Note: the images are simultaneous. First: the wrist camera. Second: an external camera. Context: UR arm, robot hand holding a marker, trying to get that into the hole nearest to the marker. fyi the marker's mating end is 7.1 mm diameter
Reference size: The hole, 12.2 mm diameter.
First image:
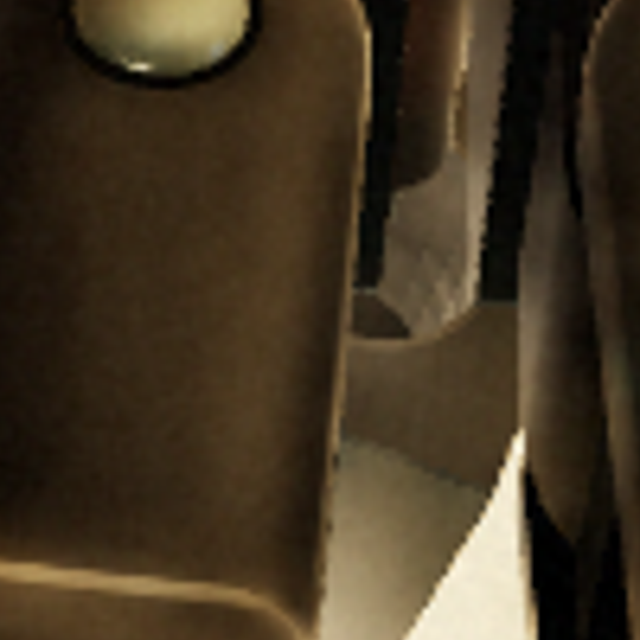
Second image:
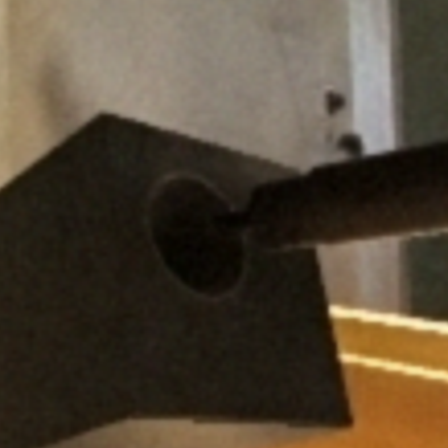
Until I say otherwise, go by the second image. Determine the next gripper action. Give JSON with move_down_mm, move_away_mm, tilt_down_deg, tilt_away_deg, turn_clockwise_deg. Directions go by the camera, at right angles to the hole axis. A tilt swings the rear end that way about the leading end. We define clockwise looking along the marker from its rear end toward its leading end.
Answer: {"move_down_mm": 0.2, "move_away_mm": -0.4, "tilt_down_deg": -15, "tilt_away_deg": -3, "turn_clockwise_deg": 0}
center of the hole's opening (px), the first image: (378, 228)
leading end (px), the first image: (376, 219)
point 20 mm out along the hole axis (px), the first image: (447, 59)
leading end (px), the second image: (212, 225)
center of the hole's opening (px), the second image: (198, 234)
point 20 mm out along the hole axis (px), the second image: (360, 148)
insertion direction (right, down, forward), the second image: [-0.62, 0.46, 0.64]
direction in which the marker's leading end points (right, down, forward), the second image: [-0.75, 0.23, 0.62]
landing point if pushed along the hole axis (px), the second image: (200, 231)
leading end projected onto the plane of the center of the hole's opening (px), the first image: (371, 232)
